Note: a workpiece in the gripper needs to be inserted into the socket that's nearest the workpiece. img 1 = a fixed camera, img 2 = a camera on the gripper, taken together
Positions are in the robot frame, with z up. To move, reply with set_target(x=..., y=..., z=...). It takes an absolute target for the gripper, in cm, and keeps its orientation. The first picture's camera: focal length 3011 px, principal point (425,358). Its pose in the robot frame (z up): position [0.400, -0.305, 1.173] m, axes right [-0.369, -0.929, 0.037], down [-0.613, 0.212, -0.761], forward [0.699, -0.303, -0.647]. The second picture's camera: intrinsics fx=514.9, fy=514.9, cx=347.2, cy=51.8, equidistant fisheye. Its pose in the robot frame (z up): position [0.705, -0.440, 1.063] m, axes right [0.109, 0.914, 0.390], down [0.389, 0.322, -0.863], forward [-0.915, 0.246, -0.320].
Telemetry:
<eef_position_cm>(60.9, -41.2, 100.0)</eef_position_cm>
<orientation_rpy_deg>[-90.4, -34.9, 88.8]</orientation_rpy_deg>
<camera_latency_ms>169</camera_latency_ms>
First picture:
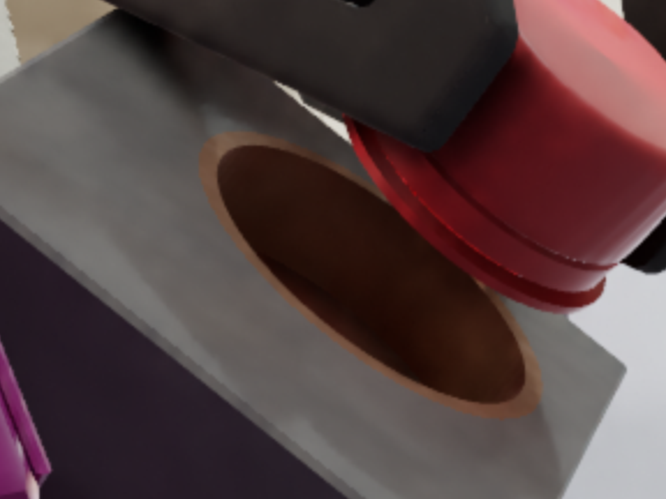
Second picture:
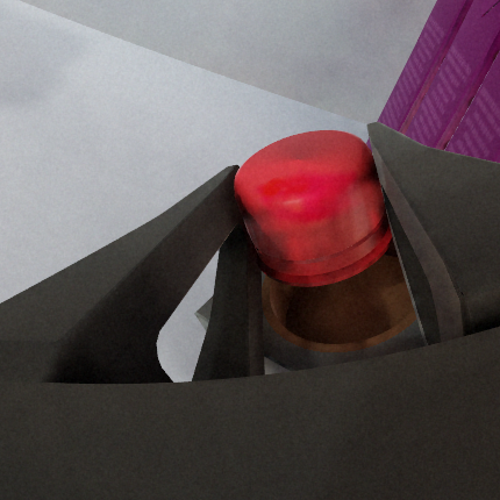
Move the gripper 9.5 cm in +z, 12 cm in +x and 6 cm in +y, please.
set_target(x=72.9, y=-35.2, z=109.5)

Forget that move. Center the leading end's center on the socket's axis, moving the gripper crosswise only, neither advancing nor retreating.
set_target(x=61.1, y=-41.0, z=100.1)
